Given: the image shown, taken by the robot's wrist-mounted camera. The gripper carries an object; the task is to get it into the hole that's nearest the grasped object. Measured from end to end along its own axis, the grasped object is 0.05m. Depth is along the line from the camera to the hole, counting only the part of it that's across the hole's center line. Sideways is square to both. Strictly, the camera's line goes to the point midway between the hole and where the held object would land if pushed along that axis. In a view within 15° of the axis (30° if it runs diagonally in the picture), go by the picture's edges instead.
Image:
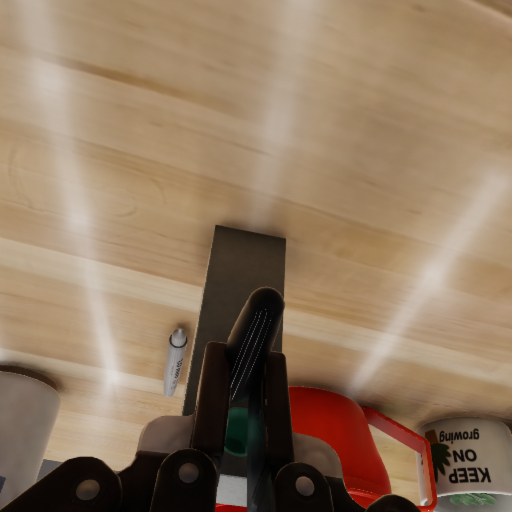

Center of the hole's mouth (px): (241,430)
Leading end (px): (233,384)
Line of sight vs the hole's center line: 21°
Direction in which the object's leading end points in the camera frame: [-0.21, 0.62, 0.75]
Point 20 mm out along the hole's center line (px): (253,408)
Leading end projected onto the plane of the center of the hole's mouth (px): (222,409)
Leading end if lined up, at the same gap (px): (253,406)
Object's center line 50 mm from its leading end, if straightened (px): (270,296)
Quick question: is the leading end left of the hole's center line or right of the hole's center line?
Left
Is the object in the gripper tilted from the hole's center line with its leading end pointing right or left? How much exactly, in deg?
0°
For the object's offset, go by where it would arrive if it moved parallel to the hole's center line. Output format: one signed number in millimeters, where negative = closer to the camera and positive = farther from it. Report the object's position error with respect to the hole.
3.3
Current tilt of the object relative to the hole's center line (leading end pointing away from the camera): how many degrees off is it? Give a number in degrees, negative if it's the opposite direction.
0
